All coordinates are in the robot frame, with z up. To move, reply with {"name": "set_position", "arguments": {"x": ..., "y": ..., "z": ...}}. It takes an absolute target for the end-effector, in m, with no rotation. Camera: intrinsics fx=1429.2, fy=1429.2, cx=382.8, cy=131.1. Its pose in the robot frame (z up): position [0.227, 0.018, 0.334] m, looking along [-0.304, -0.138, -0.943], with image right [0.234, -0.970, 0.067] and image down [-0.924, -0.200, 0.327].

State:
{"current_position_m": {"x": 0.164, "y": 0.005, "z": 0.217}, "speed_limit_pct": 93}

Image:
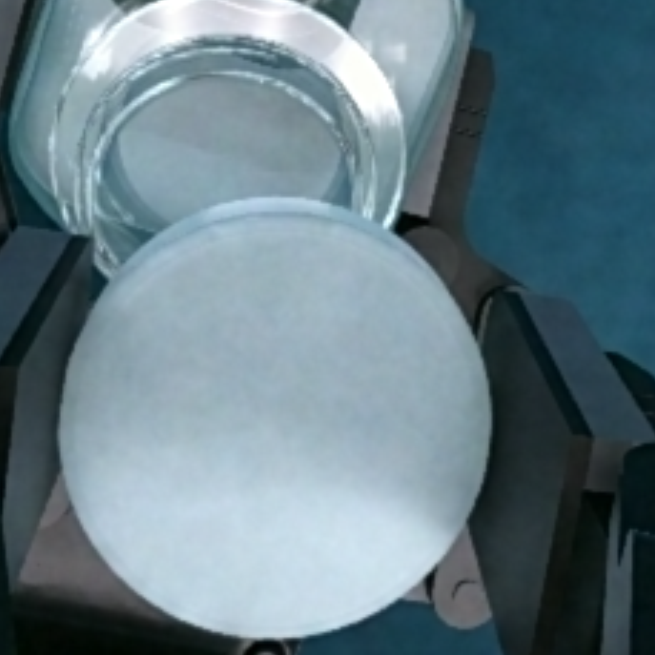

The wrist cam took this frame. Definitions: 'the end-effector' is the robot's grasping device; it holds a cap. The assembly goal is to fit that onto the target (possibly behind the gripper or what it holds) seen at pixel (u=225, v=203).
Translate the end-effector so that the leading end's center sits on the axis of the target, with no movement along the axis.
{"name": "set_position", "arguments": {"x": 0.170, "y": 0.012, "z": 0.217}}

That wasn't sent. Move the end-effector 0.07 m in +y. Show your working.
Now at {"x": 0.164, "y": 0.005, "z": 0.217}
Move by {"x": 0.000, "y": 0.070, "z": 0.000}
x: 0.164 + 0.000 = 0.164
y: 0.005 + 0.070 = 0.075
z: 0.217 + 0.000 = 0.217
Answer: {"name": "set_position", "arguments": {"x": 0.164, "y": 0.075, "z": 0.217}}
